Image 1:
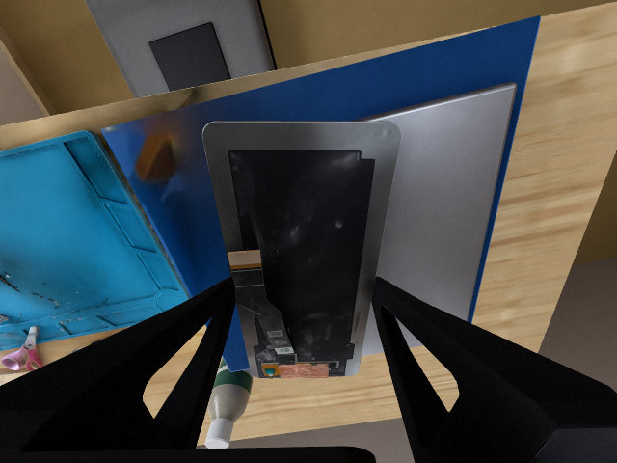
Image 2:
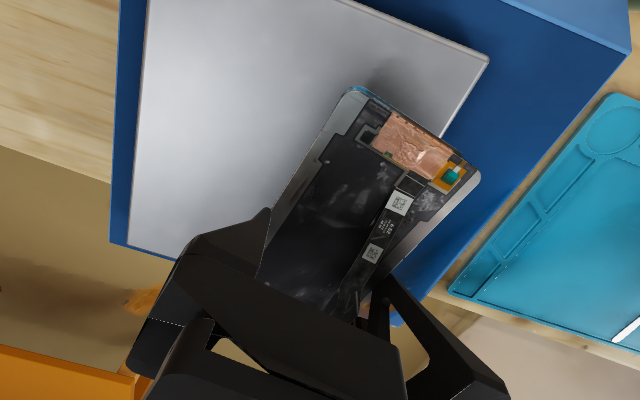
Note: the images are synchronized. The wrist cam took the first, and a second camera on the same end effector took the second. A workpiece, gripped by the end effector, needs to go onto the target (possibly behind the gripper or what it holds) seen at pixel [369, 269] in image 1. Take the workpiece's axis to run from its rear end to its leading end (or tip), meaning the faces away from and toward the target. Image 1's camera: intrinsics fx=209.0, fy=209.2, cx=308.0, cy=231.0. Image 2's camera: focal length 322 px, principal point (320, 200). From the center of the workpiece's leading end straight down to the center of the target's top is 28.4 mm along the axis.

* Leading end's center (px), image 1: (304, 287)
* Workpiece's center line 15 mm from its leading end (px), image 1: (304, 309)
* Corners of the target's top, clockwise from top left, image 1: (209, 143), (520, 82), (463, 344), (288, 369)
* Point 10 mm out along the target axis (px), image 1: (373, 278)
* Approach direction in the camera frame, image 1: [-0.03, -0.42, 0.91]
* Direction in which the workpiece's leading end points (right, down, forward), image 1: [-0.02, -0.45, 0.89]
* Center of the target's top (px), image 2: (271, 171)
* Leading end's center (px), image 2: (325, 248)
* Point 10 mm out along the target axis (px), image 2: (267, 179)
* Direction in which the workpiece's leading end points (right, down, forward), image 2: [0.05, -0.50, 0.86]
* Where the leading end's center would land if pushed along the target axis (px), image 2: (328, 219)
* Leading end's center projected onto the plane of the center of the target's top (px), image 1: (303, 259)
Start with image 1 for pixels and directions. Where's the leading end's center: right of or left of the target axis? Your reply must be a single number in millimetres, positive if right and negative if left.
-40.3
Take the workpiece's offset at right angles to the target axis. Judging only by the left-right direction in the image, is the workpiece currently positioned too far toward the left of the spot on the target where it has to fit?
Yes
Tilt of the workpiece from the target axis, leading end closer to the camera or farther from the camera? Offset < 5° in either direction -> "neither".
neither
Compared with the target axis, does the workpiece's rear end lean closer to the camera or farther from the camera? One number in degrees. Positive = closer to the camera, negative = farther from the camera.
-1
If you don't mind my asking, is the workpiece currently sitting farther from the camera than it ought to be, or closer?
closer
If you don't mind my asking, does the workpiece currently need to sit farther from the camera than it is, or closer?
farther
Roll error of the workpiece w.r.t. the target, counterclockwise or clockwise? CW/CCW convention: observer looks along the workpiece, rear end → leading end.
Clockwise
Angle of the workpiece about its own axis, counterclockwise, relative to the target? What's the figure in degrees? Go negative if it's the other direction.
-10
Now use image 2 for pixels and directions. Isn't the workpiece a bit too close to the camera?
No
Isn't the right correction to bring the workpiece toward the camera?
Yes
